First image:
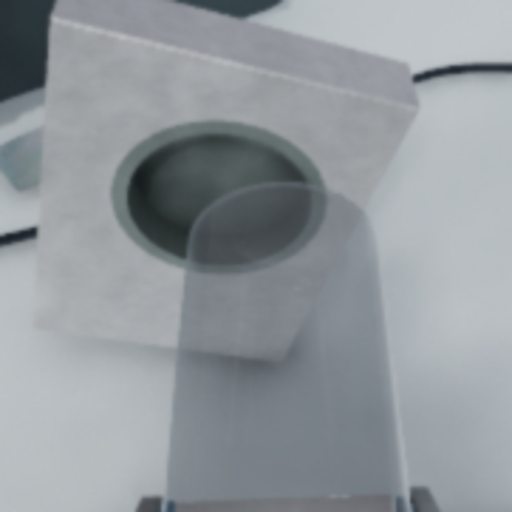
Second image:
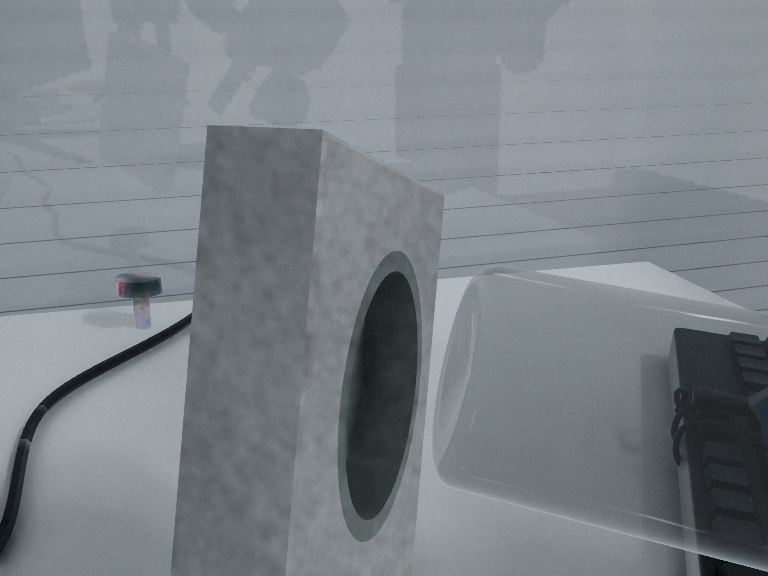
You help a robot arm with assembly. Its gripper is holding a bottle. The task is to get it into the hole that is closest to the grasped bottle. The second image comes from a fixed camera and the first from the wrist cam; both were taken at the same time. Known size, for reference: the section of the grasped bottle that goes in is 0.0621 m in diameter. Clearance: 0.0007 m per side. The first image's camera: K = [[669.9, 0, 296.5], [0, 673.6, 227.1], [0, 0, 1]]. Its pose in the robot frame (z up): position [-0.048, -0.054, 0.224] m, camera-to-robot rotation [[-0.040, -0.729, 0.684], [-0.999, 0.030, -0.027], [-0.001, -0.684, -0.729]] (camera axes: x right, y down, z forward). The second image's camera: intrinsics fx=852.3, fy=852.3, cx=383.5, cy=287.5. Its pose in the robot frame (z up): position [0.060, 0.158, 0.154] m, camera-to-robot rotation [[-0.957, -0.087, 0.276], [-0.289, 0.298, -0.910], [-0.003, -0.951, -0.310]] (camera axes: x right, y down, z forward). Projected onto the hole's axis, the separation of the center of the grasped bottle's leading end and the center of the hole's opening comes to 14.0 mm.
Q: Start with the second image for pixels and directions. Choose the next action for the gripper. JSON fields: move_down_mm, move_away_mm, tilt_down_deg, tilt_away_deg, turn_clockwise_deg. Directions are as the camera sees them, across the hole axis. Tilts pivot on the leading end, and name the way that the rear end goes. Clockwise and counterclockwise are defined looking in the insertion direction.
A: {"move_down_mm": 8.3, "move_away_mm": -19.7, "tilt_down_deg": -6, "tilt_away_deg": -2, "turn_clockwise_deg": 0}
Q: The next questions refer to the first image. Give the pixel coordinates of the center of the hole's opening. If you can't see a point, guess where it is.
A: (220,206)
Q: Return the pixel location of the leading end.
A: (282,235)
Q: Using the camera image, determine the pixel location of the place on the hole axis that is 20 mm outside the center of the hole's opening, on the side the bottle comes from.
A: (218,249)
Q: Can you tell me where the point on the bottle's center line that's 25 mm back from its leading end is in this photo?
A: (283,300)
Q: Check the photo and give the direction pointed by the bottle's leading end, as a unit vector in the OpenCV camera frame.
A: [-0.02, -0.80, 0.61]
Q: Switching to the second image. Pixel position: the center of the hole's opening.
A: (386,394)
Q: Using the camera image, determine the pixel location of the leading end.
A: (456,371)
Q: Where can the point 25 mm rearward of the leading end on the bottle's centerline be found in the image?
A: (547,391)
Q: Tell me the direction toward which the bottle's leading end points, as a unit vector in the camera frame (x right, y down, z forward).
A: [-0.95, -0.19, 0.26]
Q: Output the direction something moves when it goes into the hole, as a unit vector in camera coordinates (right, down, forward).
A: [-0.96, -0.09, 0.28]
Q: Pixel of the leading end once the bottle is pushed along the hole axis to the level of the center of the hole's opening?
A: (408,365)
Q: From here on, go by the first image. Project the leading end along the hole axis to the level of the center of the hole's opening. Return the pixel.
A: (281,206)
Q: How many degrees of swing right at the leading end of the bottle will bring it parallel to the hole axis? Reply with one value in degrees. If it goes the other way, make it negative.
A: -1
